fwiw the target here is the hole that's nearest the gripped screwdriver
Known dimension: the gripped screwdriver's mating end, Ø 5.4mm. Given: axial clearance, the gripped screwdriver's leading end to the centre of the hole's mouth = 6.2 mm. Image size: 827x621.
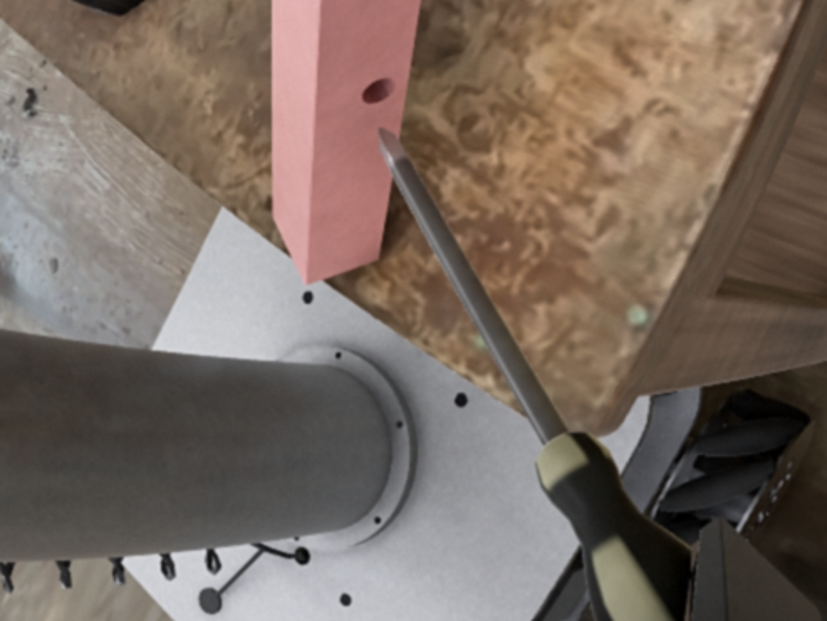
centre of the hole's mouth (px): [378, 90]
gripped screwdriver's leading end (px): [379, 128]
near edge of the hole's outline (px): [373, 81]
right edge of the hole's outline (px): [395, 81]
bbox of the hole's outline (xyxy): [361, 78, 395, 103]
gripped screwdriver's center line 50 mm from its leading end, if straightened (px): [481, 299]
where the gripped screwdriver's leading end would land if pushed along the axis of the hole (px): [368, 109]
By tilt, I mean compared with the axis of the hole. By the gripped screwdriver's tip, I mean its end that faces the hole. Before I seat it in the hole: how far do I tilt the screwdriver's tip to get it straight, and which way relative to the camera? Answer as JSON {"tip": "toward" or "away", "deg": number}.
{"tip": "toward", "deg": 13}
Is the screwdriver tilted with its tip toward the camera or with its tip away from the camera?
It's tilted 13° with its tip away from the camera.
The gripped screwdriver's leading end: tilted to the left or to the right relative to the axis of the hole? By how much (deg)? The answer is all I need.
right, 1°
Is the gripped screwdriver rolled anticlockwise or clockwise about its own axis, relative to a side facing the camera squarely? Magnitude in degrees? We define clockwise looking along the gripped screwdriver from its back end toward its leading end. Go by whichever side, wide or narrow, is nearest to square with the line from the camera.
Unclear from this view: probably between 31° clockwise and 1° anticlockwise. I'd look again from closer, or from another side.
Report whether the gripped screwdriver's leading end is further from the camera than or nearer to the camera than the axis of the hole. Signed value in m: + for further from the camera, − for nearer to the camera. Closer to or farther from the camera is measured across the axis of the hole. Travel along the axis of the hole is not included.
0.005
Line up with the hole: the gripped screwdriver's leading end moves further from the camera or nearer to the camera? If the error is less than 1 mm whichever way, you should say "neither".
nearer
